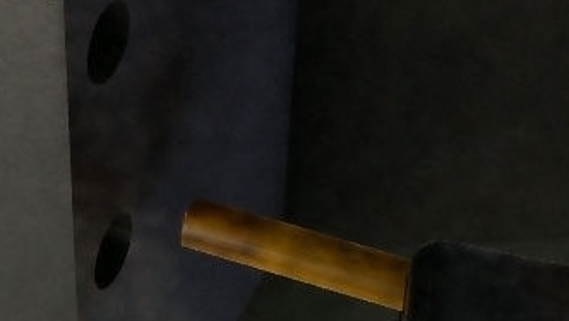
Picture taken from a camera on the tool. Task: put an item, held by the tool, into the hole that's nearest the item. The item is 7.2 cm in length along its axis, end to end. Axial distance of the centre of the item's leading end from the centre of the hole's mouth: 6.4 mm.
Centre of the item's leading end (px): (182, 219)
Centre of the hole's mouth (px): (113, 250)
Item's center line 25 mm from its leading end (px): (371, 274)
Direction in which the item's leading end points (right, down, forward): [-0.96, -0.27, 0.08]
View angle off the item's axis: 79°
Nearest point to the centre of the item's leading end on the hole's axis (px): (160, 265)
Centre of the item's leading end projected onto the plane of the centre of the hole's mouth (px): (136, 205)

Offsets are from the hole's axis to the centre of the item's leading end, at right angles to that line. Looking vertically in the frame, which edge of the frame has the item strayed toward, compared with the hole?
The top edge

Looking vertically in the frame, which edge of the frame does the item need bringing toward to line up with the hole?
The bottom edge

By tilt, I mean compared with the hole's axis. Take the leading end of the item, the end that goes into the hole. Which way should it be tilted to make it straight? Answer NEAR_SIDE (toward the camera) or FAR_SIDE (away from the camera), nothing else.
FAR_SIDE

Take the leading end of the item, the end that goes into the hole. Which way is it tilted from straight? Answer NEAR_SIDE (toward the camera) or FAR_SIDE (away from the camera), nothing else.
NEAR_SIDE

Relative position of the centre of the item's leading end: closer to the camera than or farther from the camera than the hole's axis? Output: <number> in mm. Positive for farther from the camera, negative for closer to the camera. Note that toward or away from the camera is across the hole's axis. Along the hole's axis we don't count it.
2.9
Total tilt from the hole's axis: 7°
